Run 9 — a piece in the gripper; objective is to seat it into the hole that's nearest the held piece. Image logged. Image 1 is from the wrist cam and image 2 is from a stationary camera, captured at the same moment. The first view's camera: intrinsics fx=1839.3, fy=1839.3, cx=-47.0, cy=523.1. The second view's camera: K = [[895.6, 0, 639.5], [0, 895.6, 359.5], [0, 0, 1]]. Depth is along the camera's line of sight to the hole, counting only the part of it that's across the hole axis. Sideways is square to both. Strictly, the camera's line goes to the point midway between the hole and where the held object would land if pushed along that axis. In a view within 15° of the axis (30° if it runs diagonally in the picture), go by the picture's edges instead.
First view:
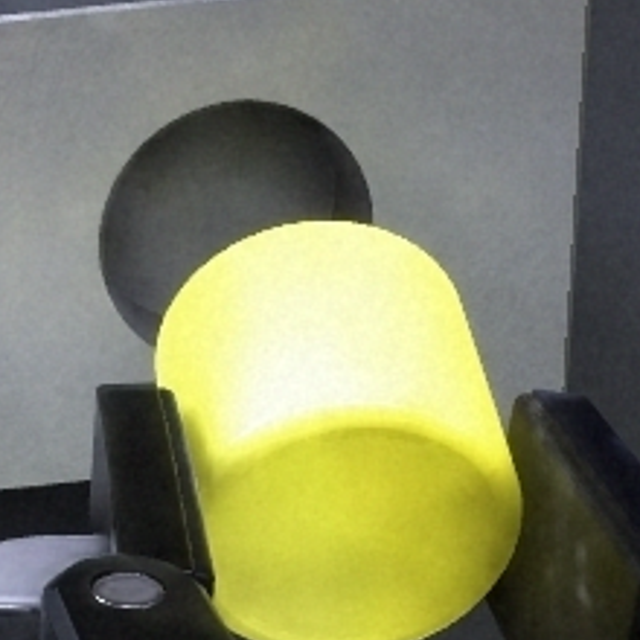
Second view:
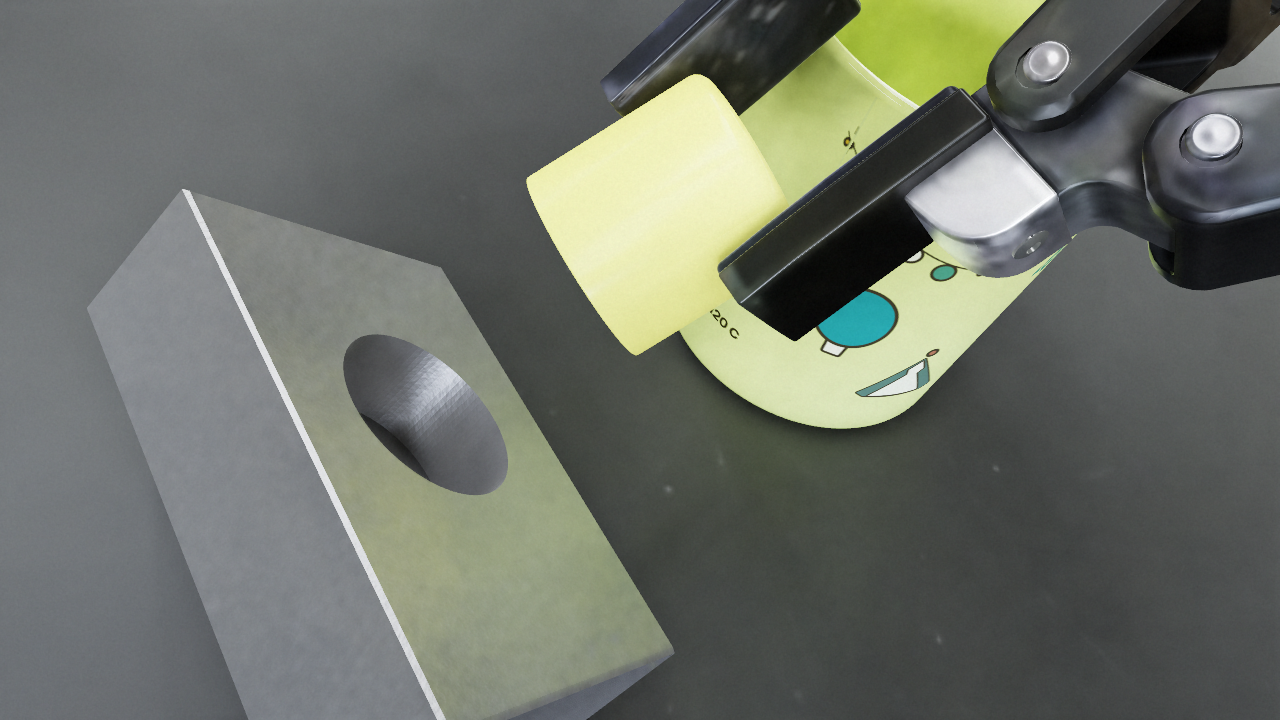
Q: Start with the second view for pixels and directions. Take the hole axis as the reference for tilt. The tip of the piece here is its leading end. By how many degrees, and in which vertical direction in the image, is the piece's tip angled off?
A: 12° up
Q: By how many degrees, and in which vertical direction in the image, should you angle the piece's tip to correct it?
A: 12° down
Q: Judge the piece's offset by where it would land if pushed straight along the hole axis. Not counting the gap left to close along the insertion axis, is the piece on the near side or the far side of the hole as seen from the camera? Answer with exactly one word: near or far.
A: far
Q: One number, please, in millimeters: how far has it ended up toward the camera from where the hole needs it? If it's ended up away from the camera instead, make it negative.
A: -1.7 mm
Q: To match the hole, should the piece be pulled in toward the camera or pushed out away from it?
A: Pulled in
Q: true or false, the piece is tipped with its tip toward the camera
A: true
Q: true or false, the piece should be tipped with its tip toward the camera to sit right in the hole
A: false
